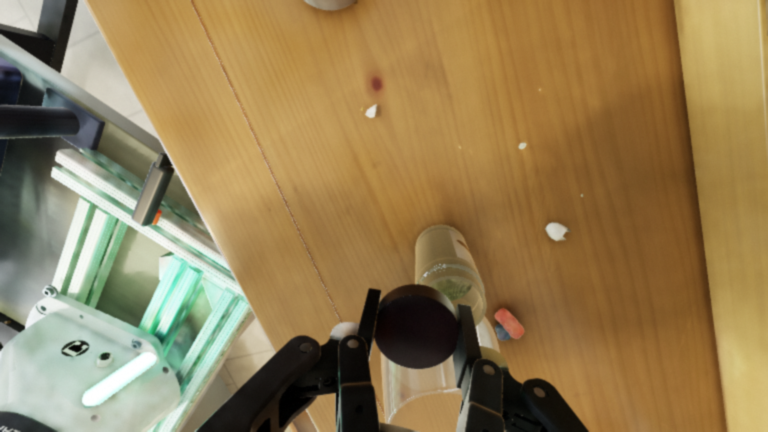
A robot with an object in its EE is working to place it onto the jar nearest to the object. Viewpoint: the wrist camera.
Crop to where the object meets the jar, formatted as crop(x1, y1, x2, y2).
crop(310, 190, 520, 400)
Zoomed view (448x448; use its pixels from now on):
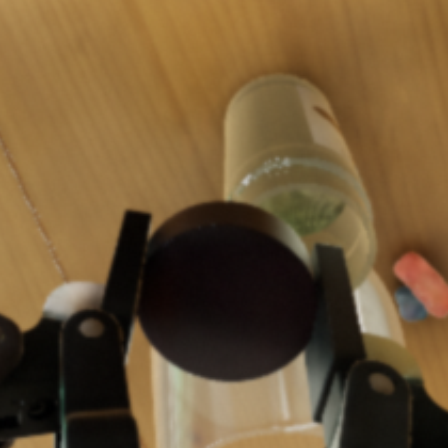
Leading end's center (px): (225, 277)
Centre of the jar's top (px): (302, 248)
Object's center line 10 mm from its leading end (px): (225, 302)
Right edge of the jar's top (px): (377, 244)
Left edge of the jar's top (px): (229, 251)
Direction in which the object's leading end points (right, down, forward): [0.10, -0.27, 0.96]
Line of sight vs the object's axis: 35°
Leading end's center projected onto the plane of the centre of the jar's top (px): (225, 255)
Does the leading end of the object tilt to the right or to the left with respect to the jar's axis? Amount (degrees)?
0°
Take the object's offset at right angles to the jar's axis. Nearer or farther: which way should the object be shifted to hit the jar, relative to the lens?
Nearer
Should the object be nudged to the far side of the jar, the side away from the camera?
No
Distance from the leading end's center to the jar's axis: 20.5 mm
